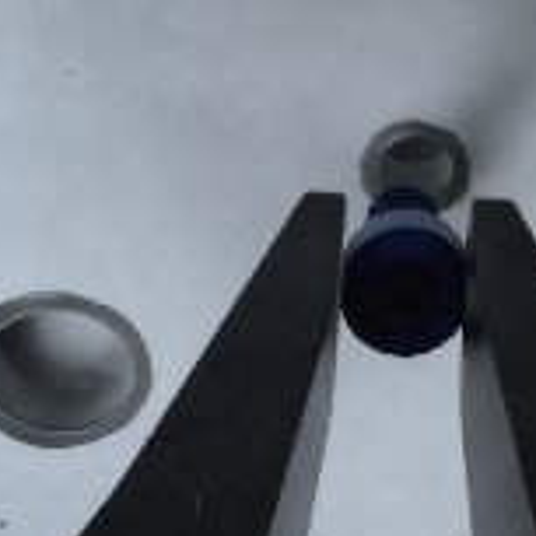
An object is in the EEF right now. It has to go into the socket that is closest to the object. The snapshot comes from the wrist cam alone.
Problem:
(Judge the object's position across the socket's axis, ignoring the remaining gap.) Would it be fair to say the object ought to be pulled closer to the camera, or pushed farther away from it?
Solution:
pulled
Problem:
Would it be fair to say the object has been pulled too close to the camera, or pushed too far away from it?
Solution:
pushed
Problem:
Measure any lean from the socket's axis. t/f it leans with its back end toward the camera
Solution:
true
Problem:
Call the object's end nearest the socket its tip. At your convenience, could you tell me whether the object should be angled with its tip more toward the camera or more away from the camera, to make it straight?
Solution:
Toward
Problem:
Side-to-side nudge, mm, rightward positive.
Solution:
2 mm
